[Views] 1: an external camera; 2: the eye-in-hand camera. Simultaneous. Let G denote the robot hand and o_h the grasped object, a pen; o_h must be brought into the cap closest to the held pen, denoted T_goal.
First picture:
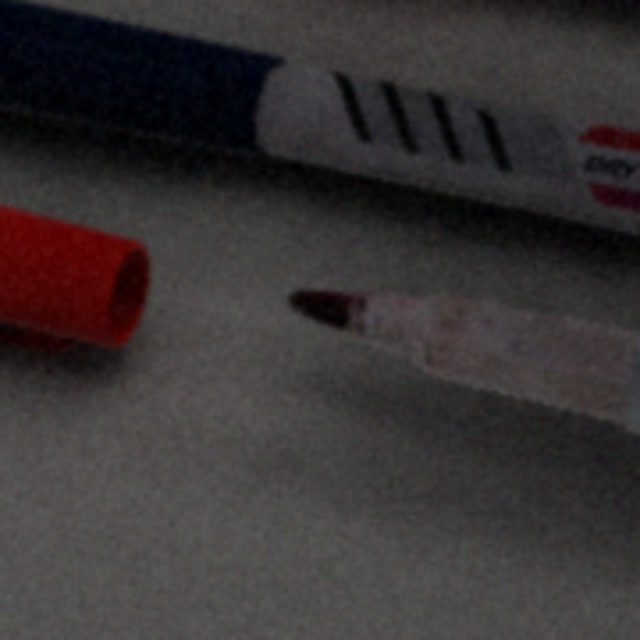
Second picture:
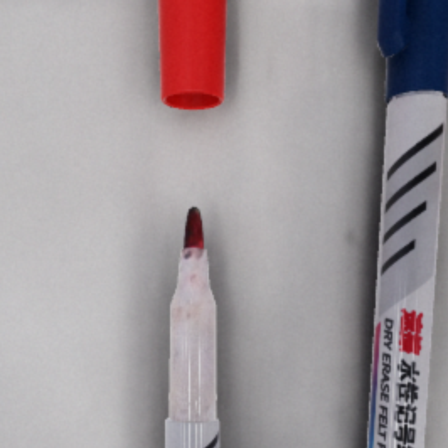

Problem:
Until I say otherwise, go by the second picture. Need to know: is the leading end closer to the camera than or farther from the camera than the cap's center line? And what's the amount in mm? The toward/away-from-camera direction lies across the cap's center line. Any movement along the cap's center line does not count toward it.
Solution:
closer, 4.3 mm
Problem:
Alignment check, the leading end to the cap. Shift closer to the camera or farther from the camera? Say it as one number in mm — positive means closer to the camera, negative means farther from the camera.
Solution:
-4.3
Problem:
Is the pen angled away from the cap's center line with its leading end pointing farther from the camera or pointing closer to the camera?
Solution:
farther
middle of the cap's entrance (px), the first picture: (129,295)
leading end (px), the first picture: (289,298)
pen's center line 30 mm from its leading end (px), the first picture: (579,366)
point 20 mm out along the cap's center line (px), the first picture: (315,342)
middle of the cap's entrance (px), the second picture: (192,101)
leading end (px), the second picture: (194,206)
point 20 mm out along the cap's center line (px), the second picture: (192,228)
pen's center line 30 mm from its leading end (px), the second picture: (192,384)
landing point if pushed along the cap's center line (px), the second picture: (193,94)
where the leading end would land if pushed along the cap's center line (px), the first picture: (129,259)
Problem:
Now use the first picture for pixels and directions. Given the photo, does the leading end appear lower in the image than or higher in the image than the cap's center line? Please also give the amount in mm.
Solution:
higher, 3.5 mm
